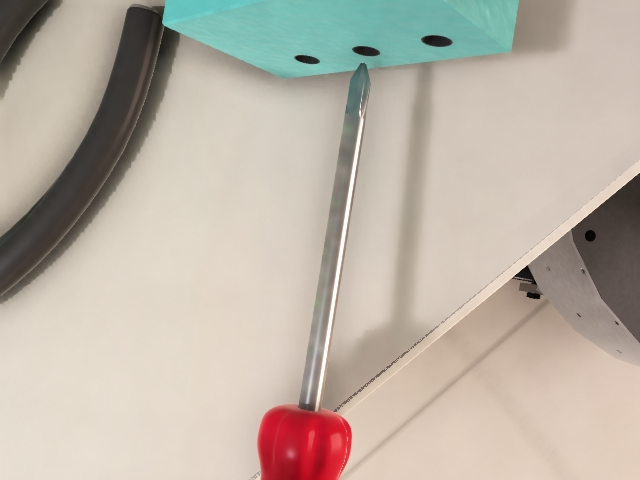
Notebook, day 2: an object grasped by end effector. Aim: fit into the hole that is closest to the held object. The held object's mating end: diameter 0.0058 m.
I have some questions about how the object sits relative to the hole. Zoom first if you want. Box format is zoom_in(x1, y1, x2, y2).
zoom_in(290, 10, 480, 200)
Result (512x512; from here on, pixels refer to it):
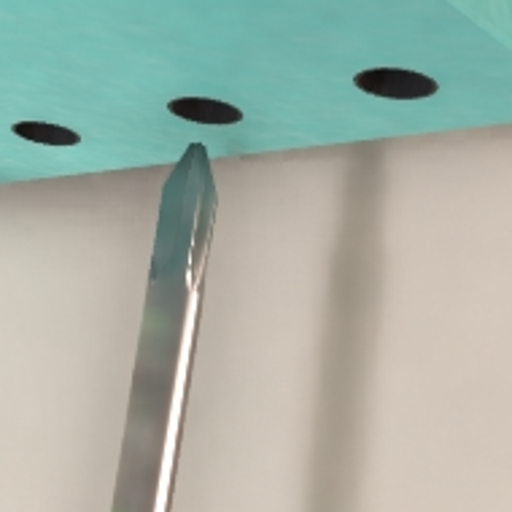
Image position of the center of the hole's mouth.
(205, 111)
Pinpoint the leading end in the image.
(198, 144)
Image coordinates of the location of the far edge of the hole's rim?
(203, 122)
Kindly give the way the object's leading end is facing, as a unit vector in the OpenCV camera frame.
[0.16, -0.98, 0.12]
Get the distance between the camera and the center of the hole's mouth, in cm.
17.4 cm
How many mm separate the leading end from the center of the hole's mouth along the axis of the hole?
3 mm
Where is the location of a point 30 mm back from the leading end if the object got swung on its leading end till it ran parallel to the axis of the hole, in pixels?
(152, 439)
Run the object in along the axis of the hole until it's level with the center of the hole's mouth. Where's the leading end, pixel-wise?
(202, 117)
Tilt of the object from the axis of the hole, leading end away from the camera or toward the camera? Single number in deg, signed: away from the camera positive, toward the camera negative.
+5
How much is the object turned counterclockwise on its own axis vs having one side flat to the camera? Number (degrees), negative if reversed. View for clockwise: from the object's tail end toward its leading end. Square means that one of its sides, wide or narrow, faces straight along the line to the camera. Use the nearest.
+30
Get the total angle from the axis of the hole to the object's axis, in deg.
5 degrees
